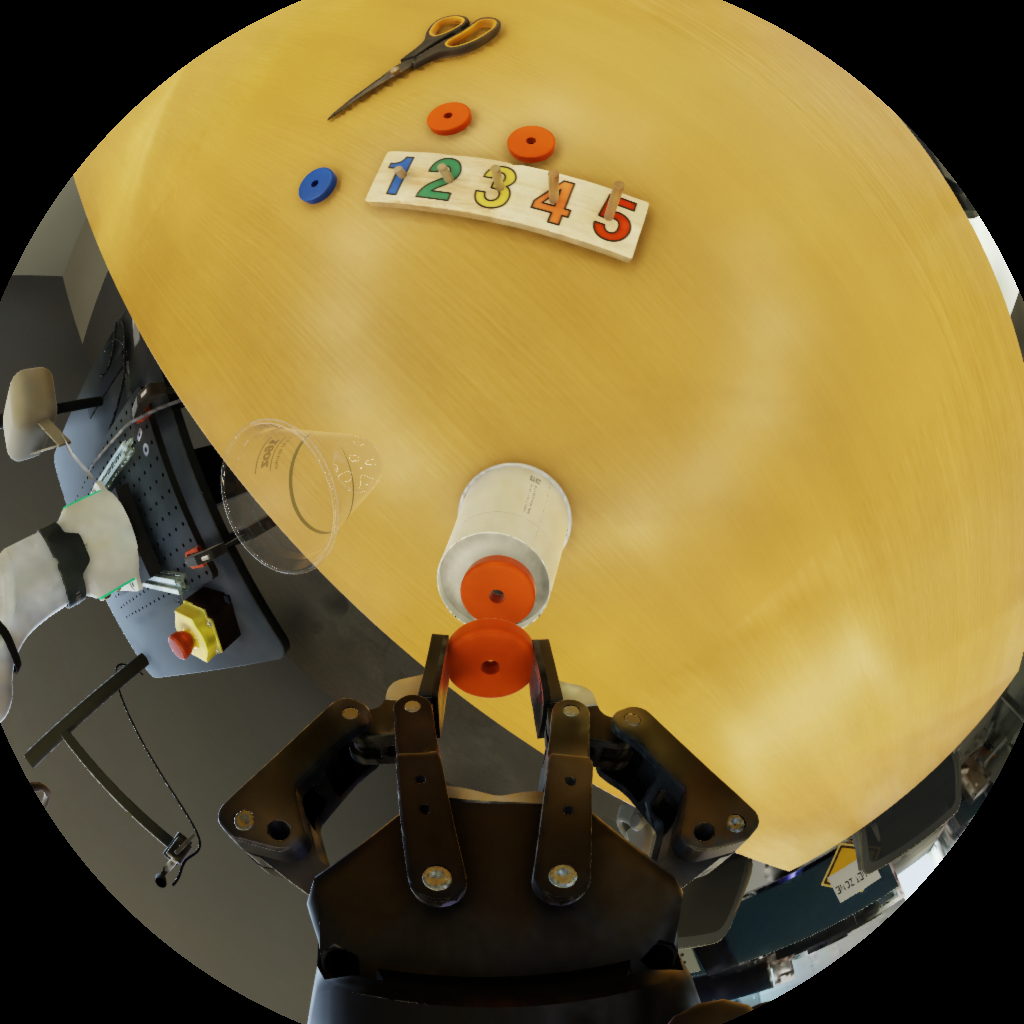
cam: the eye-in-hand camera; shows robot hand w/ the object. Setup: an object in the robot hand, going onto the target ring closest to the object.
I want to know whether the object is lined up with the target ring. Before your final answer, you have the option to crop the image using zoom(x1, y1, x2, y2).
zoom(390, 470, 620, 700)
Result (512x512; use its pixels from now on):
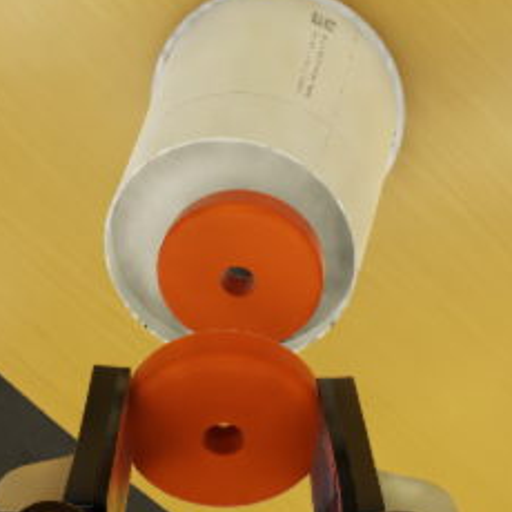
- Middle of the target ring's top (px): (237, 282)
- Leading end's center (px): (223, 406)
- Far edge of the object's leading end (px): (204, 475)
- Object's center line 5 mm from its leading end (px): (223, 423)
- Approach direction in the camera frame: [0.11, -0.30, 0.95]
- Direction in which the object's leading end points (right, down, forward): [-0.05, -0.31, 0.95]
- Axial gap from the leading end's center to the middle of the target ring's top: 34 mm
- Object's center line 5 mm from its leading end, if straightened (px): (219, 423)
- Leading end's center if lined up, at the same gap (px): (211, 373)
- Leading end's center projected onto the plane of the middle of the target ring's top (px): (247, 312)
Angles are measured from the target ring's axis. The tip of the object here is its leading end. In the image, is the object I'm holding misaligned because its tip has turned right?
No
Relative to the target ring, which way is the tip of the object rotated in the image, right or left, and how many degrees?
Left, 9 degrees
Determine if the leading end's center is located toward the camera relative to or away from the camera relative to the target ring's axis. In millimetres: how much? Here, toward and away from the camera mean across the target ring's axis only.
Away, 7 mm
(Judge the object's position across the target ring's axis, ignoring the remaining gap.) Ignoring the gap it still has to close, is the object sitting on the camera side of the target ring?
No
